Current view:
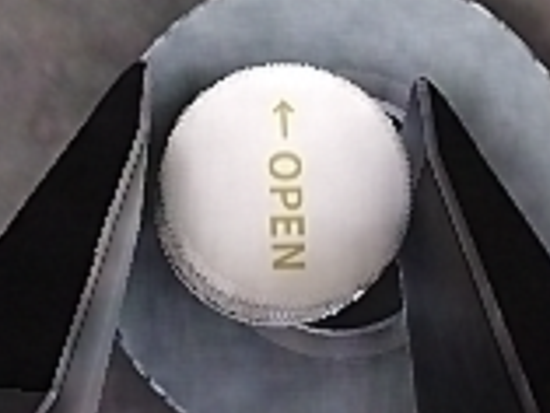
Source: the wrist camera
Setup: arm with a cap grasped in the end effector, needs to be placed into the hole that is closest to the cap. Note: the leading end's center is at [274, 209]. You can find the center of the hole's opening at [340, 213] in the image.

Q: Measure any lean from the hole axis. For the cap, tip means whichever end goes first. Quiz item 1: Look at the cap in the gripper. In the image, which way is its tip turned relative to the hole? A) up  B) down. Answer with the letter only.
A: B
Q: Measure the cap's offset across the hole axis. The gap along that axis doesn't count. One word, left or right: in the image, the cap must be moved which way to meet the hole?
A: right
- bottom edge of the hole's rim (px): [340, 335]
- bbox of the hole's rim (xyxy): [219, 93, 461, 335]
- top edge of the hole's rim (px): [340, 93]
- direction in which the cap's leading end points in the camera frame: [-0.10, 0.22, 0.97]
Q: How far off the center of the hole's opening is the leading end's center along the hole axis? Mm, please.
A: Unclear when looking along the axis: about 2 to 20 mm. A side view would settle it.
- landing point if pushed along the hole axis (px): [273, 210]
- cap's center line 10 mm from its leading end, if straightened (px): [276, 206]
